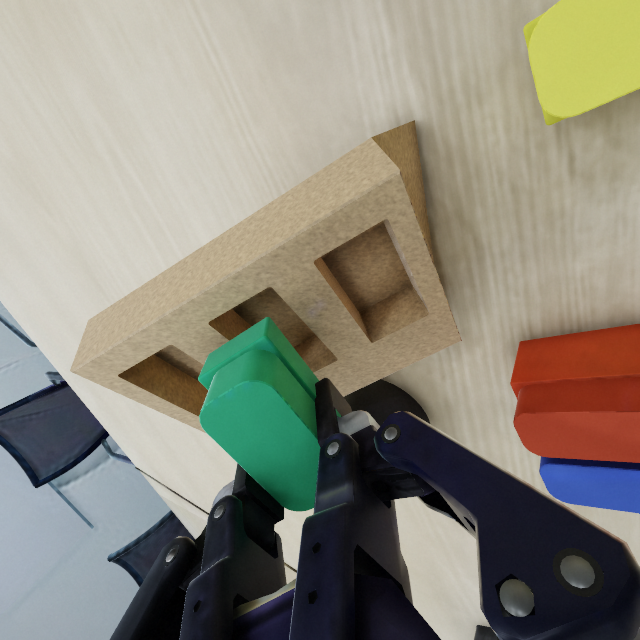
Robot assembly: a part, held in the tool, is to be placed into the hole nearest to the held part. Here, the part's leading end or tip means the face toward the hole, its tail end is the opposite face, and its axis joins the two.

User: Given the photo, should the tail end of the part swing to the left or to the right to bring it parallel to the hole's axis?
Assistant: Right
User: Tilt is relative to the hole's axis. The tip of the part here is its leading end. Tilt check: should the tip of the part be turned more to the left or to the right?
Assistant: left
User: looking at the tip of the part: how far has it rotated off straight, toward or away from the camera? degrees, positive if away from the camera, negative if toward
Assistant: +22°
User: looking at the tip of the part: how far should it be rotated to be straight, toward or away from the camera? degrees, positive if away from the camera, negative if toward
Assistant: -22°
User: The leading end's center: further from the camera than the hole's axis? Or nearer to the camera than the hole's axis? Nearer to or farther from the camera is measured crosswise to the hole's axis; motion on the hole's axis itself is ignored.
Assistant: Further
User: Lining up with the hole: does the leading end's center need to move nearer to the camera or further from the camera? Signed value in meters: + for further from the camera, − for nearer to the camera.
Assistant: -0.0056
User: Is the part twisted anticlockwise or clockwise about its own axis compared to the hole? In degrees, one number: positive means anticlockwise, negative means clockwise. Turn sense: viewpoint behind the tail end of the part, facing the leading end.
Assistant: 1
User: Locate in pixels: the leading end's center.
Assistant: [281, 387]
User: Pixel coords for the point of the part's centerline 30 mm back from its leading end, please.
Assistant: [279, 435]
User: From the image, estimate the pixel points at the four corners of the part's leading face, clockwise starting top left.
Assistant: [206, 355], [268, 315], [348, 417], [292, 448]
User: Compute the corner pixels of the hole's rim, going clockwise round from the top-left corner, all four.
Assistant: [206, 323], [270, 285], [338, 359], [287, 385]
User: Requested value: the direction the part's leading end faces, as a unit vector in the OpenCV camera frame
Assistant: [-0.08, -0.40, 0.91]
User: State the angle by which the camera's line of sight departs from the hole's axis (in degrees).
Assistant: 49 degrees
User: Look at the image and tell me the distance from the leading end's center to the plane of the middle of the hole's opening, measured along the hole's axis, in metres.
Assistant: 0.0208 m
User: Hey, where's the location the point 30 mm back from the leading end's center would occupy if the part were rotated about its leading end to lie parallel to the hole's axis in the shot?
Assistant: [291, 453]
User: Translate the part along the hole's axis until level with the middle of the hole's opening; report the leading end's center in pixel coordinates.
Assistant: [276, 352]
